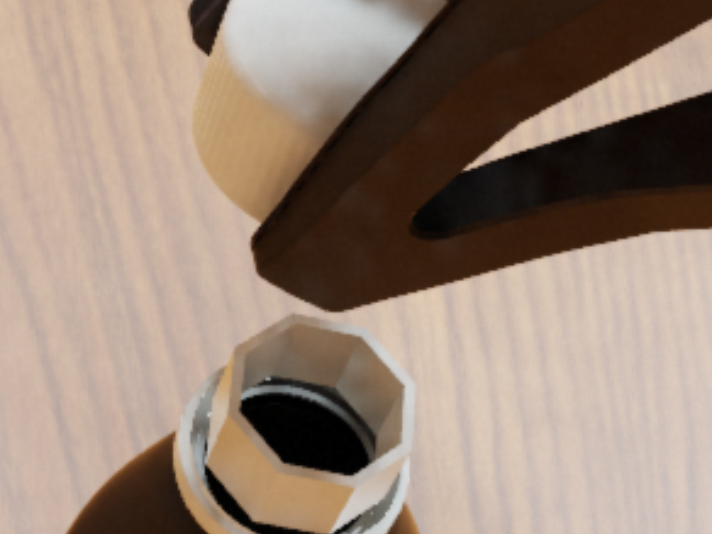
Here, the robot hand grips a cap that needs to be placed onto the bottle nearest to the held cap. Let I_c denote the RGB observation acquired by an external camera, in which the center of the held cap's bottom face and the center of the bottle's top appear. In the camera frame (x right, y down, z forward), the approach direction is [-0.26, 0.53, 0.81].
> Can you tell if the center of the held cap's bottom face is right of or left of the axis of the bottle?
Left
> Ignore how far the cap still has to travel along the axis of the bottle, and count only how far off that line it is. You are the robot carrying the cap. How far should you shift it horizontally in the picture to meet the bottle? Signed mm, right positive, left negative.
+12.5 mm
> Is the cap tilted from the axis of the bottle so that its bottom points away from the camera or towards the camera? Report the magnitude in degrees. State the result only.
Towards, 3°
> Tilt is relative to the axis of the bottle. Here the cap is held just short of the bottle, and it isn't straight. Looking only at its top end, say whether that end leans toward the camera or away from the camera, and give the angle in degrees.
Away from the camera, 3°
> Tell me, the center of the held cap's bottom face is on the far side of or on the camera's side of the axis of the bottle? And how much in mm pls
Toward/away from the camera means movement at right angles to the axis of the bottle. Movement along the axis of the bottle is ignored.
Far side, 9.5 mm
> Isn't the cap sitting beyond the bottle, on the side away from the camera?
Yes
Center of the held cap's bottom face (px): (322, 142)
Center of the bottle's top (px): (323, 398)
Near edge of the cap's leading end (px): (277, 233)
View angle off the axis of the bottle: 34°
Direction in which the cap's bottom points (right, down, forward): [-0.25, 0.58, 0.77]
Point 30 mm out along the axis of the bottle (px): (393, 259)
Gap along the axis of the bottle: 31.8 mm
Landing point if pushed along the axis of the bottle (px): (256, 297)
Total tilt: 4°
